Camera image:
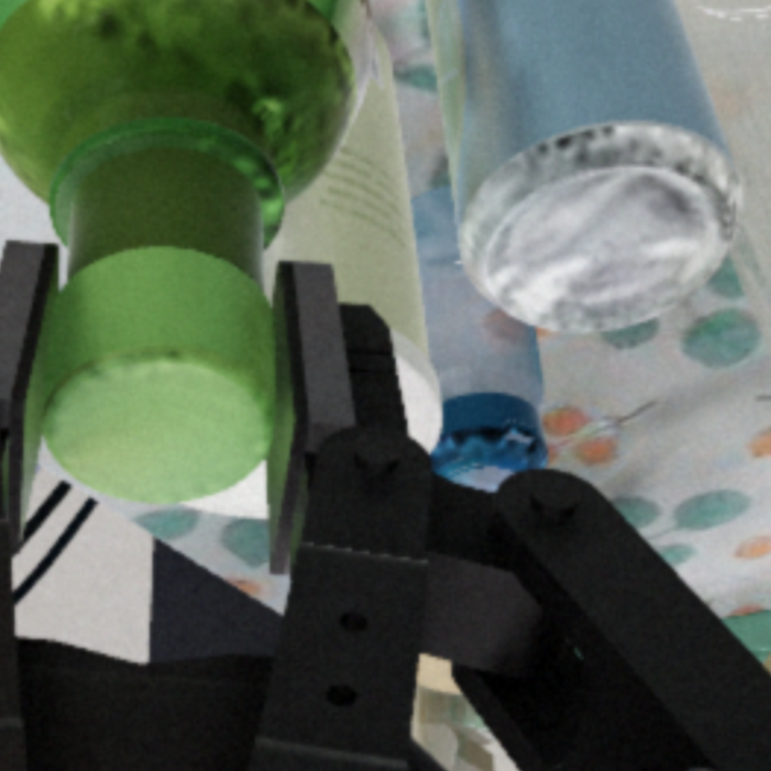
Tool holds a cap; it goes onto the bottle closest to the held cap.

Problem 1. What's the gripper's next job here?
Swing the cap's tail end 7° further from the camera, pivoting on its leading end. Then slide it straight on.
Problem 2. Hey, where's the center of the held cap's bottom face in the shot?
x=161, y=329
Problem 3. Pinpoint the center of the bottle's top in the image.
x=164, y=311
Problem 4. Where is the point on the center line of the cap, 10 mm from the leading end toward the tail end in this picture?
x=160, y=386
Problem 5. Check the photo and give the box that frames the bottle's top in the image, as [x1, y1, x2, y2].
[64, 246, 265, 370]
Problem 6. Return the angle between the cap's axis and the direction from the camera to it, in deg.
45
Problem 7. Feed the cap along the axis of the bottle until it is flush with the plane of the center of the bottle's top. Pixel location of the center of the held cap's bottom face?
x=161, y=314
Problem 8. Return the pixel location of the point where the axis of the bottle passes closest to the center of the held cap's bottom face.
x=164, y=327
